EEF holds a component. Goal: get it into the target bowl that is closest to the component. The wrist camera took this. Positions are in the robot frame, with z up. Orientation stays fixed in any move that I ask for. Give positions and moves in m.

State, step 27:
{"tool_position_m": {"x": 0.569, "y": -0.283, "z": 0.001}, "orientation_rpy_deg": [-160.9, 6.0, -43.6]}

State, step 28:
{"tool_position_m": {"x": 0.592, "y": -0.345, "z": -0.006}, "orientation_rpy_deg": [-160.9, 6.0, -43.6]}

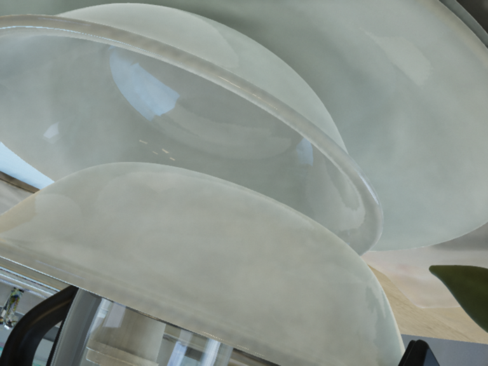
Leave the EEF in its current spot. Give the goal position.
{"x": 0.592, "y": -0.345, "z": -0.006}
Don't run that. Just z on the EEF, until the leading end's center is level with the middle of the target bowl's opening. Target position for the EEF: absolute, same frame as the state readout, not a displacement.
{"x": 0.592, "y": -0.345, "z": -0.010}
